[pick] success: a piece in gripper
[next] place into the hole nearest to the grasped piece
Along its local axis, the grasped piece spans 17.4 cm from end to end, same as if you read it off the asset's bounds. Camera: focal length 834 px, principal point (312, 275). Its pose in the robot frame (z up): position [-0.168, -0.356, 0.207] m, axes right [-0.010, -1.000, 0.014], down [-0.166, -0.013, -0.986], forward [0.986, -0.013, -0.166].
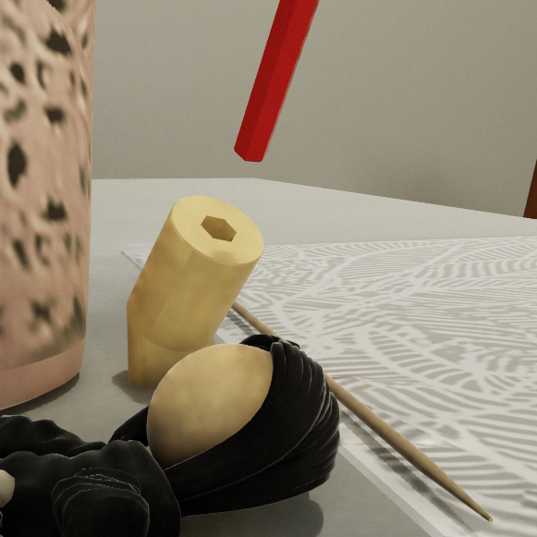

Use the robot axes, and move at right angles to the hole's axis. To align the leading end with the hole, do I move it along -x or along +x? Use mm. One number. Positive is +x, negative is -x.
-1.4
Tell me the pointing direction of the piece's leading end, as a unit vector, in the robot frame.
[0.54, 0.29, -0.79]
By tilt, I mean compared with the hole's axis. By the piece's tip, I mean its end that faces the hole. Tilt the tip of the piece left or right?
Left
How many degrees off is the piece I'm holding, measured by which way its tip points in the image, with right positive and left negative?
8°
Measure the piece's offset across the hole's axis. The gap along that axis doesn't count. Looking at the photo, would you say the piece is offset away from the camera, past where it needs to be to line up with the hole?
Yes
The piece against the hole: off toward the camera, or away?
away
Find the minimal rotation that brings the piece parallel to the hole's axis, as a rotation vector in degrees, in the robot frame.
[7, 5, 6]
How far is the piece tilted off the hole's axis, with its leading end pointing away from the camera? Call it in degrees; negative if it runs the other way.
7
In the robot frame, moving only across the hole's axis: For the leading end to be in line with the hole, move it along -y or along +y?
-y
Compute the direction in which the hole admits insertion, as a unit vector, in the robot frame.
[0.44, 0.44, -0.79]
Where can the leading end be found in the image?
(249, 153)
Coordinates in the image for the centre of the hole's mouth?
(218, 228)
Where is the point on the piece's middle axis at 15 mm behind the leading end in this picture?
(268, 94)
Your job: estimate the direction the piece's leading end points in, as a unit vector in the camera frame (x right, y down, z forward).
[-0.31, 0.68, 0.66]
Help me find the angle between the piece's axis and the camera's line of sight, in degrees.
55
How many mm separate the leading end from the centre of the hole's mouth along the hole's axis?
19.6 mm
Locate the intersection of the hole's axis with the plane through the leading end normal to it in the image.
(255, 160)
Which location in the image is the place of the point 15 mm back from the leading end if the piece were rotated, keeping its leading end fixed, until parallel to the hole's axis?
(280, 95)
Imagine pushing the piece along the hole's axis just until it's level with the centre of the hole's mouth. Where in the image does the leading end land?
(213, 221)
